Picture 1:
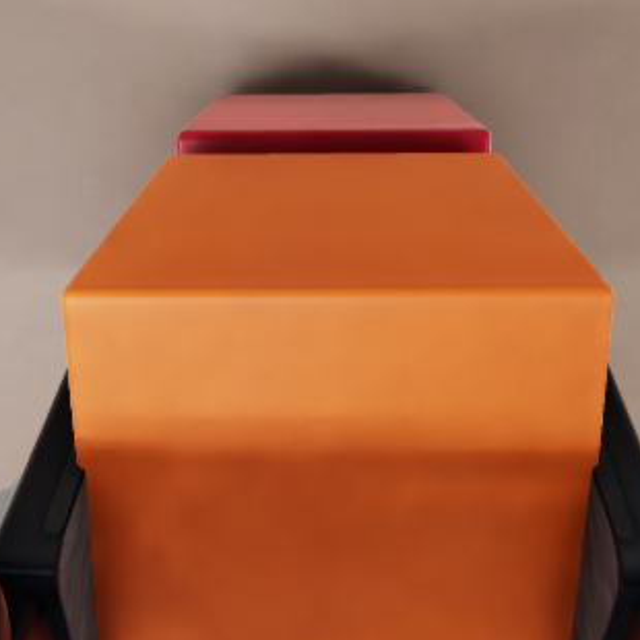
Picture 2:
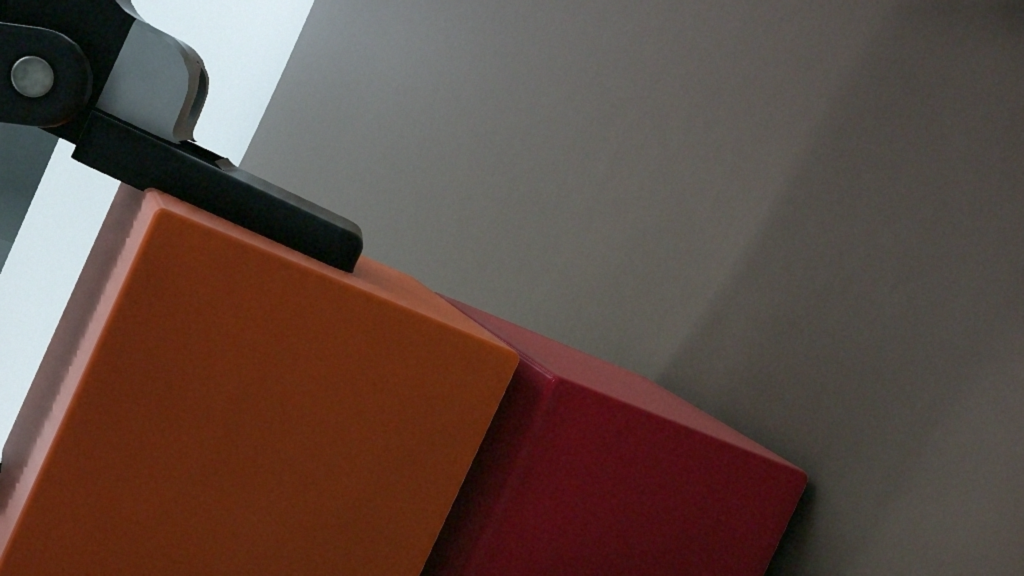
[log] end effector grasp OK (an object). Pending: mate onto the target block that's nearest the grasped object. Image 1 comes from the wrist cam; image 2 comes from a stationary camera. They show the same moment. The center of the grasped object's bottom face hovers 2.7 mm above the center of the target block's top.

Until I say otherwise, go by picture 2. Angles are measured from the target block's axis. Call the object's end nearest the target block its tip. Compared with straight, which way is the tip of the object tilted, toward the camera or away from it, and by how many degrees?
Toward the camera, 3°

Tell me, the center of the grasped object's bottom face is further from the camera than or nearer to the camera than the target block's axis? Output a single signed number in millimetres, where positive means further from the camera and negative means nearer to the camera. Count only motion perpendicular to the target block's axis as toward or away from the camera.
2.9

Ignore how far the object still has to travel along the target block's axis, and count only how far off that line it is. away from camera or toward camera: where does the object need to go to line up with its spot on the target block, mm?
toward camera, 2.9 mm

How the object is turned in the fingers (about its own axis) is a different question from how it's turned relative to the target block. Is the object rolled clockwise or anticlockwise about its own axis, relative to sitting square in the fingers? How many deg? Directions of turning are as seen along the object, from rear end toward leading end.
1° anticlockwise

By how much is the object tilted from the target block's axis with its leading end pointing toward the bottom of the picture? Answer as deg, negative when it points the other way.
1

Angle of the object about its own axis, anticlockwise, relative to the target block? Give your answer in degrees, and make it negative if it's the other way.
0
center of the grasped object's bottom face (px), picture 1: [334, 305]
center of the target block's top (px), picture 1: [334, 281]
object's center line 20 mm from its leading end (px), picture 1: [335, 371]
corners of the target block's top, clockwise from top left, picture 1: [173, 130], [494, 128], [483, 420], [187, 423]
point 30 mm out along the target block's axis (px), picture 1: [338, 367]
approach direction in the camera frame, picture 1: [-0.01, -0.20, 0.98]
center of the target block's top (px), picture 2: [415, 473]
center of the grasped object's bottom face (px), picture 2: [394, 460]
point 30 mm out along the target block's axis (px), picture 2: [227, 414]
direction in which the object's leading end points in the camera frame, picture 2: [0.83, 0.36, 0.42]
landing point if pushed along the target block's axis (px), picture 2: [409, 465]
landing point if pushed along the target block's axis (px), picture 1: [334, 299]
